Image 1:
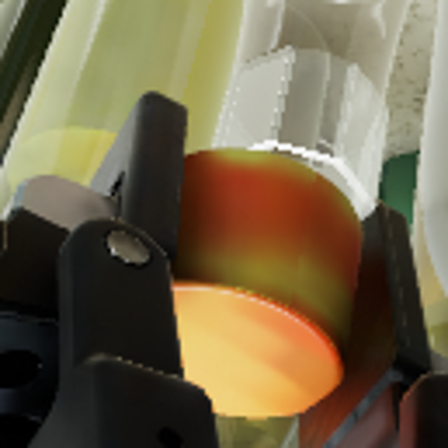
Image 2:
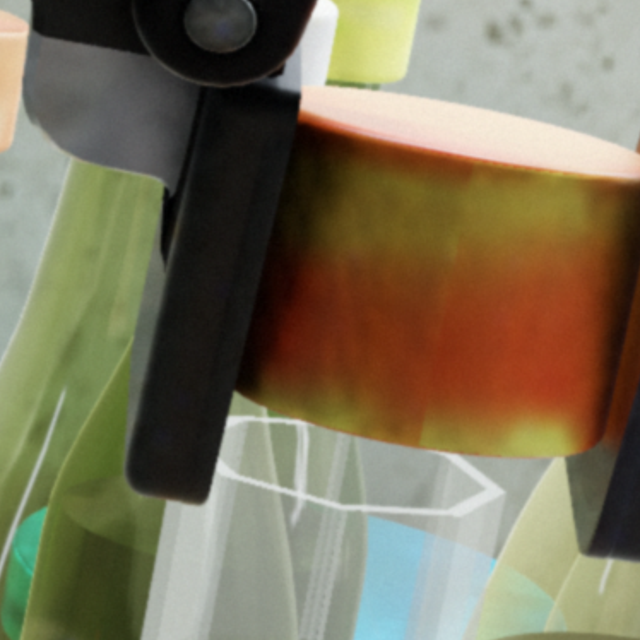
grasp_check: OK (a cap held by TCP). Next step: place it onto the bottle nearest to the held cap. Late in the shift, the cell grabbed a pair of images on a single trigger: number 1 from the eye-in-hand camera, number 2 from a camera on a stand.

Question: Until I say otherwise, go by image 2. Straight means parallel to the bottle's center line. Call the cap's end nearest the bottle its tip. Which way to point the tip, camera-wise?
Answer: Away from the camera.
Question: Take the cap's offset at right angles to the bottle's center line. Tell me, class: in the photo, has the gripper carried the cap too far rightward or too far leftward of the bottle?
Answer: It has carried it too far rightward.
